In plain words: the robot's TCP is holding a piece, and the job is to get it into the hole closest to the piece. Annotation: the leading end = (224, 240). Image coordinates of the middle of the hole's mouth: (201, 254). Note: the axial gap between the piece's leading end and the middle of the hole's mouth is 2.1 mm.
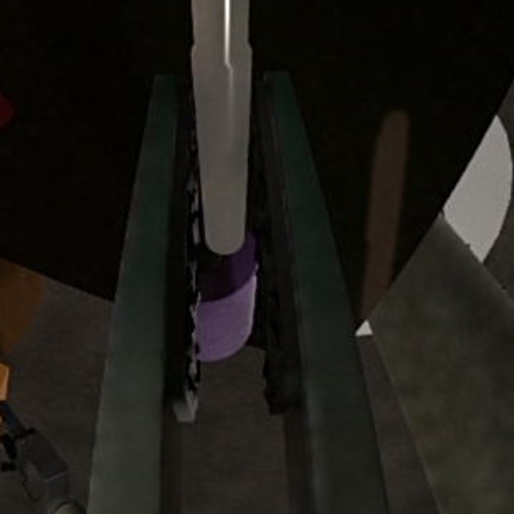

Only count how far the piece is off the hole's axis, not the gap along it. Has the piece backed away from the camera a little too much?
Yes
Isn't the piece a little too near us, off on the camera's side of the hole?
No
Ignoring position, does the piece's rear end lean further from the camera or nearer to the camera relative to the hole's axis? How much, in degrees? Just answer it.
6 deg nearer
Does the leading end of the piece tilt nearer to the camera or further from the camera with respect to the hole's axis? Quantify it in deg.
6 deg further
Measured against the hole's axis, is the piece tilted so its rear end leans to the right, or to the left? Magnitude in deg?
0 deg
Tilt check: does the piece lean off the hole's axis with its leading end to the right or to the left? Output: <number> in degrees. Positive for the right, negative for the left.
0
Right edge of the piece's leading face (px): (243, 239)
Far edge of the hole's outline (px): (201, 237)
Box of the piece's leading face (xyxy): [205, 224, 243, 256]
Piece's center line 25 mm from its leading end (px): (223, 180)
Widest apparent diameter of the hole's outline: 43 px
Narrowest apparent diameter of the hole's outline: 34 px
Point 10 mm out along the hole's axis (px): (199, 230)
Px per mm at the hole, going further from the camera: 3.3
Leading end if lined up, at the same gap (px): (201, 249)
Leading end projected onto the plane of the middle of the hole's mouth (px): (224, 244)
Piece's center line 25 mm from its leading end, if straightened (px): (223, 172)
